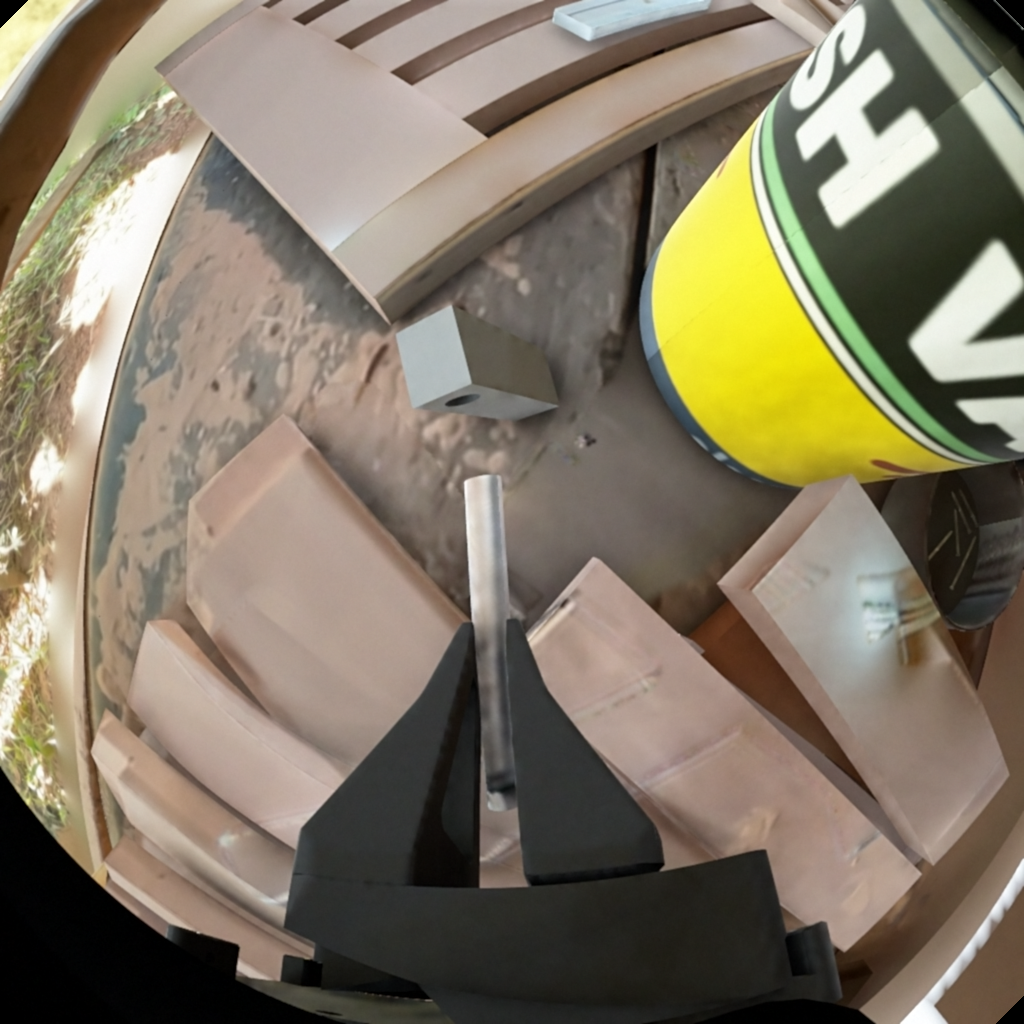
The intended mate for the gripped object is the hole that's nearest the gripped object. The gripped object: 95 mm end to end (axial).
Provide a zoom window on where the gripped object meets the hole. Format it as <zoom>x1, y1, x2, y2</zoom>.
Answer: <zoom>280, 260, 650, 630</zoom>
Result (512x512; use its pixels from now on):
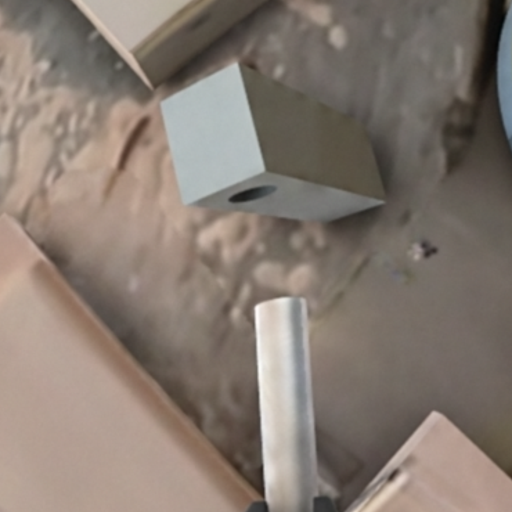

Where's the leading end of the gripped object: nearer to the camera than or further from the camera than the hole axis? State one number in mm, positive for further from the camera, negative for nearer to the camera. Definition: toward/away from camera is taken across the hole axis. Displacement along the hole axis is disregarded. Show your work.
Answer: Leading end at (280, 301), hole at (252, 194)
Gap along the axis ≈ 27.4 mm
Pushed straight in, it lands at (249, 177)
Its miss has a component of 16.9 px nearer to the camera
Scale that way ≈ 1.14 px/mm
Offset = 16.9 / 1.14 = 14.8 mm
So: -14.8

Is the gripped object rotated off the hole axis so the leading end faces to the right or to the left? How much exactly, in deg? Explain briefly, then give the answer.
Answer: Leading end at (280, 301)
30 mm back along its center line: (290, 446)
If it were straight, that would be at (317, 440)
The difference has a component of 26.7 px to the left
At about 4.89 px/mm, that's 26.7 / 4.89 = 5.5 mm
Its rear end leans asin(5.5 / 30) = 11° that way, so its leading end points to the right
So: 11° right

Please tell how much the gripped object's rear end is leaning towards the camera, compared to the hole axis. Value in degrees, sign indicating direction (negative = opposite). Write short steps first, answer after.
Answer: If it were straight, the gripped object would be seen about 85° from end-on
It's seen about 74° from end-on
Its rear end leans 85 - 74 = 11° nearer to the camera, so its leading end points further from the camera
So: 11

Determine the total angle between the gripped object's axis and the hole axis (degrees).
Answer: 15
